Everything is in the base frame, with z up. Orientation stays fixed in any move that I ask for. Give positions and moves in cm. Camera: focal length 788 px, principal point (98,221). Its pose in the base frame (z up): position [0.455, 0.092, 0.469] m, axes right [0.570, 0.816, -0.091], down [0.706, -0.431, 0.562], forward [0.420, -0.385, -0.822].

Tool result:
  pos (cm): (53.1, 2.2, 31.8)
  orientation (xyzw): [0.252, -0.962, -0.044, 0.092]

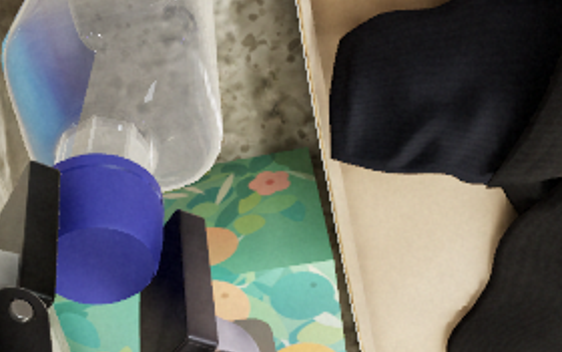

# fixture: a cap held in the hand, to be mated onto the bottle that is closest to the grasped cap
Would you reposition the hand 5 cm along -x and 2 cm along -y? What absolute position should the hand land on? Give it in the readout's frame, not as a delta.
(48.1, 0.2, 31.8)
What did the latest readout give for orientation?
[0.252, -0.962, -0.044, 0.092]
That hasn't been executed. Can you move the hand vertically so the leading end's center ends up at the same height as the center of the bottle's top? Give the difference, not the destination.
(0.0, 0.0, -0.7)
